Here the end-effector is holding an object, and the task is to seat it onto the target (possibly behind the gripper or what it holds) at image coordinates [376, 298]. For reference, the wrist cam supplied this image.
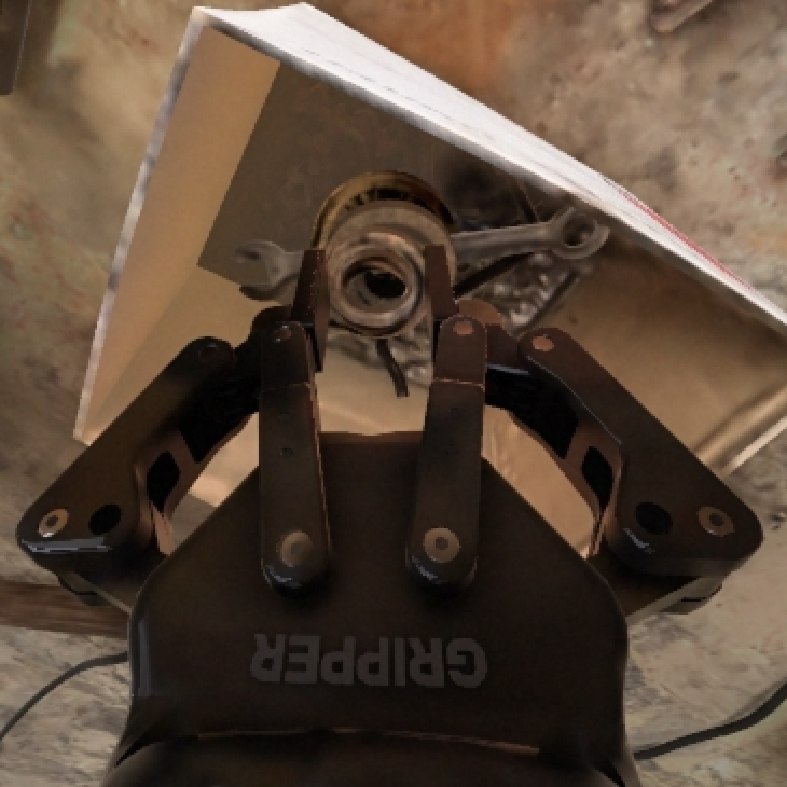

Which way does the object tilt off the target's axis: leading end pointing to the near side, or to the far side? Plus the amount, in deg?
1° to the far side
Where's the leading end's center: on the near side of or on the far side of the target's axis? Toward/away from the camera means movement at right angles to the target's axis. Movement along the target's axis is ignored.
Near side
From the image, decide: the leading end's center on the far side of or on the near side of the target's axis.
Near side
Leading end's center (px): [376, 275]
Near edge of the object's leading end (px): [377, 226]
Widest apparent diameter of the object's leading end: 103 px
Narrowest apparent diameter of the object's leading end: 92 px
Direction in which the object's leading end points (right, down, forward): [0.05, -0.48, 0.88]
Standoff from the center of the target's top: 16 mm
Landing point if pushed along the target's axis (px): [376, 255]
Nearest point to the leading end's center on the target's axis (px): [376, 321]
